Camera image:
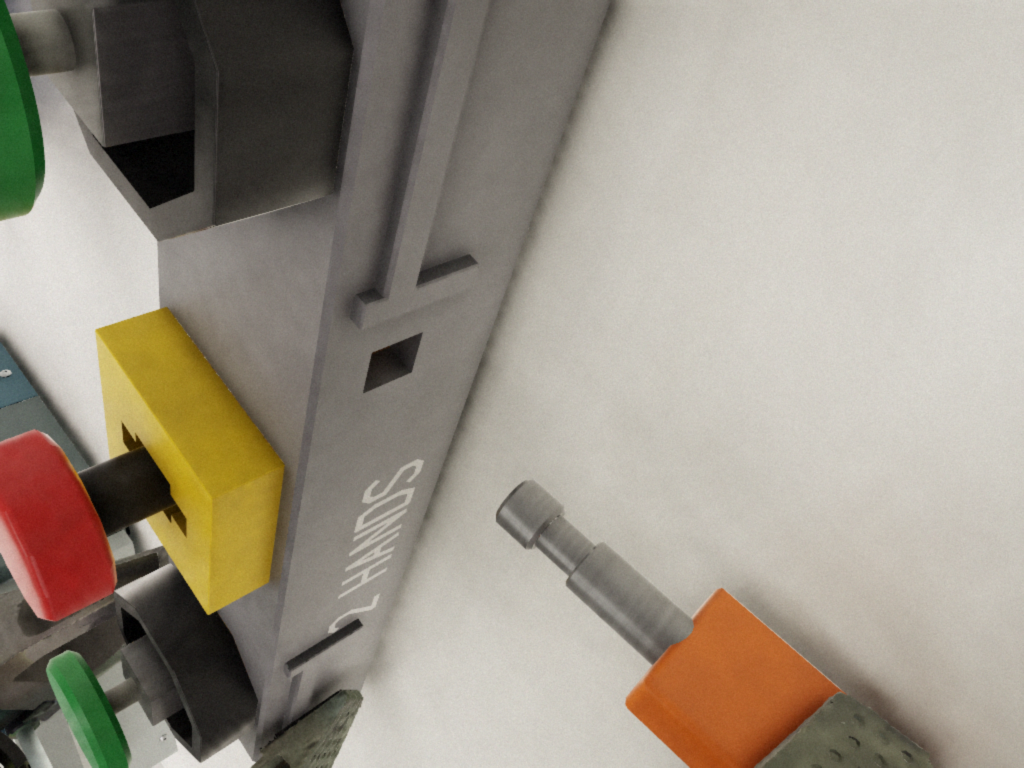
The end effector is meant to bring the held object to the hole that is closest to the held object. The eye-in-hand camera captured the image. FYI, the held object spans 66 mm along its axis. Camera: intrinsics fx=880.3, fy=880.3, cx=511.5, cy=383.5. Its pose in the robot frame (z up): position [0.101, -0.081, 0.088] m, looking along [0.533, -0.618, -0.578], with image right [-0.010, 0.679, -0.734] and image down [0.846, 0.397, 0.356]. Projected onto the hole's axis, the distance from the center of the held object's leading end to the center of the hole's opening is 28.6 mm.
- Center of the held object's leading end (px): (512, 498)
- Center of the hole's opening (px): (392, 362)
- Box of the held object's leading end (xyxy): [492, 476, 531, 519]
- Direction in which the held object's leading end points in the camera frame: [-0.73, -0.62, 0.29]
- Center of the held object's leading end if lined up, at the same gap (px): (512, 499)

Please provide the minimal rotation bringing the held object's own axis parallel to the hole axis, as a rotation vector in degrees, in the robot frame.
[7, -3, 0]

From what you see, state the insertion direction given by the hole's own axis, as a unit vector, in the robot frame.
[-0.37, -0.93, 0.01]

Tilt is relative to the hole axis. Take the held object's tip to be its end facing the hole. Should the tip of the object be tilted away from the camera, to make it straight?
Yes

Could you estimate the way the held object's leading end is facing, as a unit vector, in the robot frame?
[-0.36, -0.92, 0.15]

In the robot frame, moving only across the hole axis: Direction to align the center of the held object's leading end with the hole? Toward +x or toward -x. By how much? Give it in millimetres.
0 mm

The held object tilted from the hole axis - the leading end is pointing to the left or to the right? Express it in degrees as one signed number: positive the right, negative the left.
-7

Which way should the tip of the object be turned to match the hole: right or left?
Right
